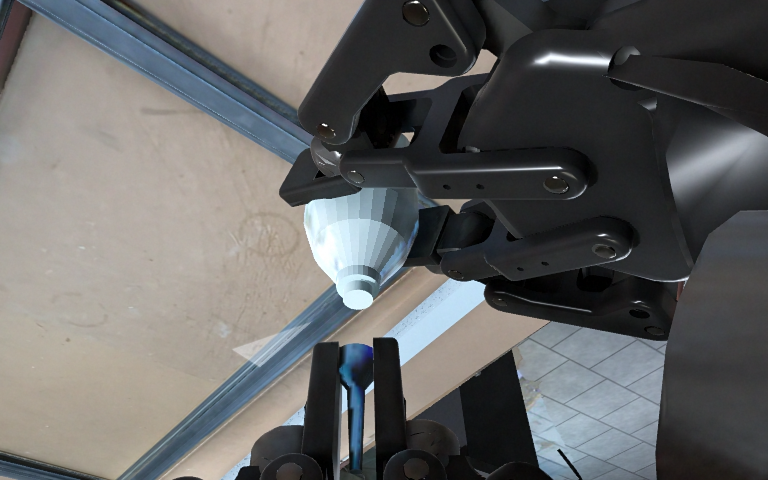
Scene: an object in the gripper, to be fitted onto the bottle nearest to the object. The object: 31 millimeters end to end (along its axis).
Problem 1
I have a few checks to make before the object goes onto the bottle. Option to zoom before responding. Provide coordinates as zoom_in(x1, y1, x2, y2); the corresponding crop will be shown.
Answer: zoom_in(240, 220, 490, 470)
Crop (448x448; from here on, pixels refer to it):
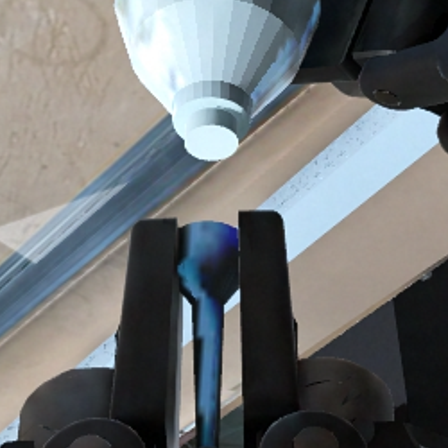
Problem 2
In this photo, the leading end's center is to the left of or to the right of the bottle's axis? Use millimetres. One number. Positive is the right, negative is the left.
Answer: -0.3
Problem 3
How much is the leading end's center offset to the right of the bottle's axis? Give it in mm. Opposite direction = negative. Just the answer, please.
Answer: -0.3
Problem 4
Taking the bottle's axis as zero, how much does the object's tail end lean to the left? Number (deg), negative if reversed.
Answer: 0
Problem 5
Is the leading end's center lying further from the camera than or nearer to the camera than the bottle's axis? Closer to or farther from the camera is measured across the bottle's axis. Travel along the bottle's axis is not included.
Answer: further
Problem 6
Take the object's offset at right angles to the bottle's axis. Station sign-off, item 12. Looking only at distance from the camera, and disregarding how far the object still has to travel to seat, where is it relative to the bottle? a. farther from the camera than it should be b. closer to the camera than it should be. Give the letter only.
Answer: a
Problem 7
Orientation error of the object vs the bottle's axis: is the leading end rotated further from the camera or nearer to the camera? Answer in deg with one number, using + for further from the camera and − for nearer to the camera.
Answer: -1
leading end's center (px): [208, 246]
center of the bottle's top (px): [211, 143]
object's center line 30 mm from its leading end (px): [204, 439]
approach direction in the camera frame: [-0.02, -0.68, 0.73]
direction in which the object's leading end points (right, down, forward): [-0.02, -0.70, 0.72]
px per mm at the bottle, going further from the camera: 4.0
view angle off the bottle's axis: 49°
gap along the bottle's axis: 19.0 mm
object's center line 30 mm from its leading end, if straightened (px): [204, 437]
